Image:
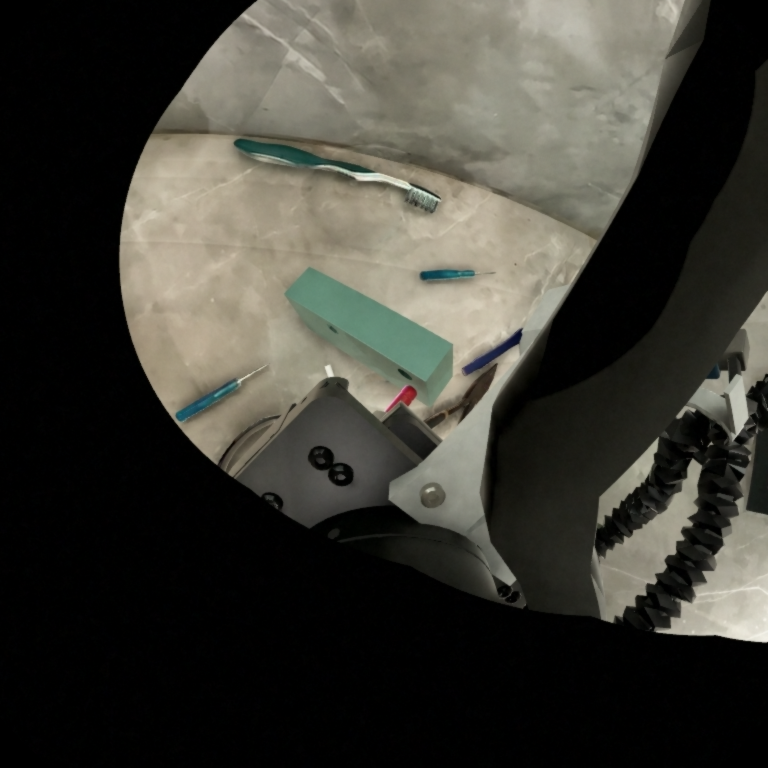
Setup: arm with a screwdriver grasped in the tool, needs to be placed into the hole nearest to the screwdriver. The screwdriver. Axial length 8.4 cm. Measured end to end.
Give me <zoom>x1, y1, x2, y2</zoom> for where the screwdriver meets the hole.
<zoom>370, 360, 470, 460</zoom>
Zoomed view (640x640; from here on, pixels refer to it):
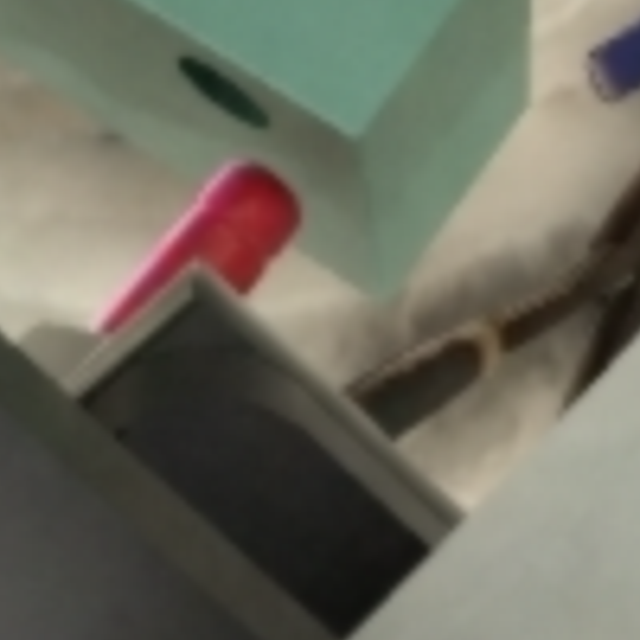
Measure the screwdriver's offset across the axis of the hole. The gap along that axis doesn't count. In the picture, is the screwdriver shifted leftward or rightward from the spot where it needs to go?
It's shifted rightward.
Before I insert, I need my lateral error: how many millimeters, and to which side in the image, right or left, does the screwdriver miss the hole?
8.0 mm, right
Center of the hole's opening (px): (223, 92)
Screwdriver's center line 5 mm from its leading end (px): (241, 223)
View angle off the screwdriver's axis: 80°
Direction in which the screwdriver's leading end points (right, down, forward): [0.63, -0.76, 0.12]
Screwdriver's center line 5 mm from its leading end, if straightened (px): (243, 224)
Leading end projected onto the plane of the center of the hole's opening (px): (303, 144)
